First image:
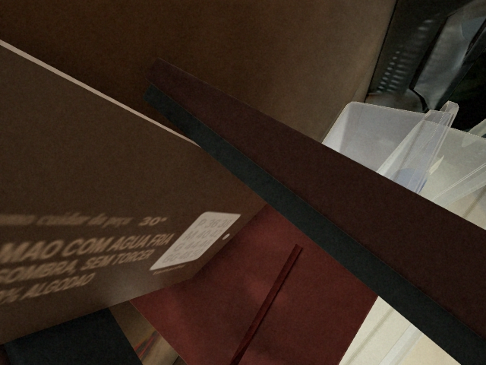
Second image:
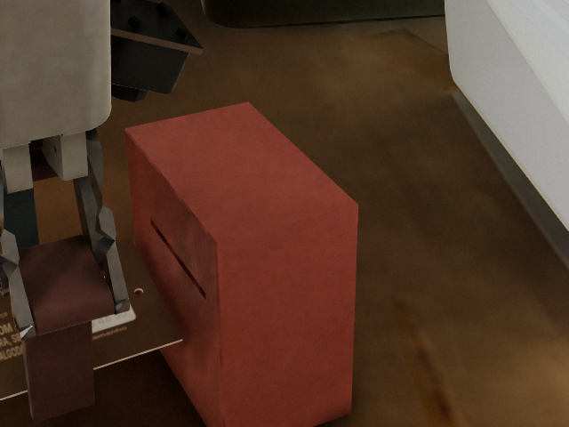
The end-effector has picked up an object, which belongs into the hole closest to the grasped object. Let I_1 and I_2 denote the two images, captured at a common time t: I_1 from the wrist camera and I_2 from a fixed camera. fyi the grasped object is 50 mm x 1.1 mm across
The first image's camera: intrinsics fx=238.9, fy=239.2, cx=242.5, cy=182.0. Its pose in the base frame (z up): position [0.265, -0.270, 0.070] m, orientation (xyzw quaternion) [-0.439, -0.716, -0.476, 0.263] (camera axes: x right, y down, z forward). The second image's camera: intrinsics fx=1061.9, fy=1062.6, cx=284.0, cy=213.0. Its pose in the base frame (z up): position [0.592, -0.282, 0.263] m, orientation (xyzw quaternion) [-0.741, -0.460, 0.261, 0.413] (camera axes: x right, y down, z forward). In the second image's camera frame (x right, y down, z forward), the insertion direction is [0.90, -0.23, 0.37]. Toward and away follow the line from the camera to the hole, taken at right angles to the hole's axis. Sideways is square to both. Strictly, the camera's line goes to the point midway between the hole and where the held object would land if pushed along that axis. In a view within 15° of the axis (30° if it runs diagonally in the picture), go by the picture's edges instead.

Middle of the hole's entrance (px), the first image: (263, 309)
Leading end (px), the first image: (233, 234)
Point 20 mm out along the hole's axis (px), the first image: (242, 333)
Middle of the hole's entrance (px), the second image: (176, 256)
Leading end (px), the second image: (155, 287)
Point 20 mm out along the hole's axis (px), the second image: (120, 271)
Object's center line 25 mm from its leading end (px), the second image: (89, 307)
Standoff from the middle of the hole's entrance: 3.2 mm
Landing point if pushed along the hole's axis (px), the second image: (163, 285)
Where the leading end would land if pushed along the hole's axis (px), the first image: (236, 234)

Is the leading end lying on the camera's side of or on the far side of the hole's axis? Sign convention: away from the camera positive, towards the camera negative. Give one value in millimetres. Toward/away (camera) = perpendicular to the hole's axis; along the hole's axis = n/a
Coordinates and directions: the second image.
26.6

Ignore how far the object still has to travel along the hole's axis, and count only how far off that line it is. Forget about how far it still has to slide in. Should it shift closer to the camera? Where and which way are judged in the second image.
Yes

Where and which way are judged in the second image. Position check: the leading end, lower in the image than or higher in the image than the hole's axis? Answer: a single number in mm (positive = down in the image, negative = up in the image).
8.4

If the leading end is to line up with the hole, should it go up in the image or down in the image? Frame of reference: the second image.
Up

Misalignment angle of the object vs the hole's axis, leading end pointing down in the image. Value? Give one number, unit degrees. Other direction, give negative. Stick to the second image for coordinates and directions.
-1.5

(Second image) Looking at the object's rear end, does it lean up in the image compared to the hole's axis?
No

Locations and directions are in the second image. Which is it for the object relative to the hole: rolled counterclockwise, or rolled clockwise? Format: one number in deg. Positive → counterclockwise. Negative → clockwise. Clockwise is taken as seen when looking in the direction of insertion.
-17.4
